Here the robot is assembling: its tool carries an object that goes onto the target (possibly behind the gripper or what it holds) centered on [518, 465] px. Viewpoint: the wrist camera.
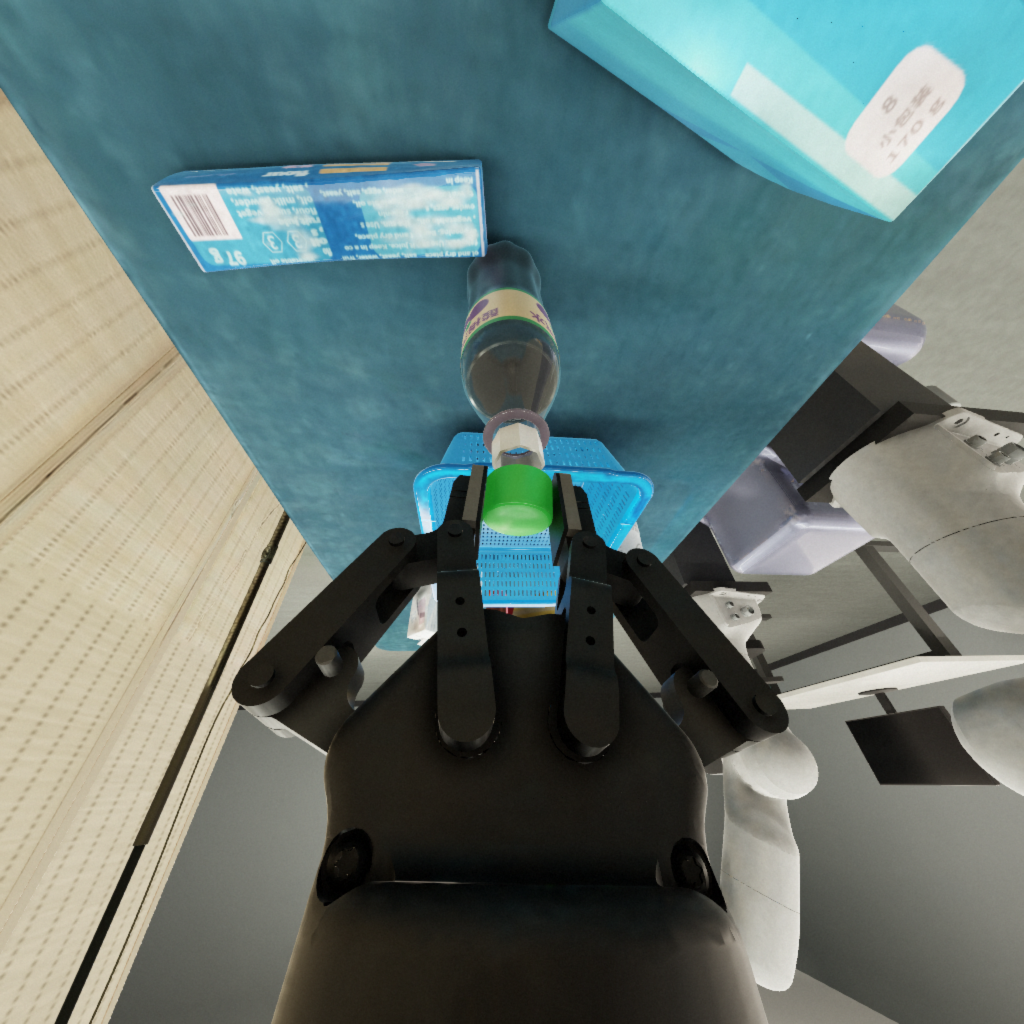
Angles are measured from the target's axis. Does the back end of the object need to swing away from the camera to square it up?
No

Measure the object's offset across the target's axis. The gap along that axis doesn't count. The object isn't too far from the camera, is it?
Yes, it is.

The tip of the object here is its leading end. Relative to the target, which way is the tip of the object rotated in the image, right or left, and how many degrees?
Right, 6 degrees
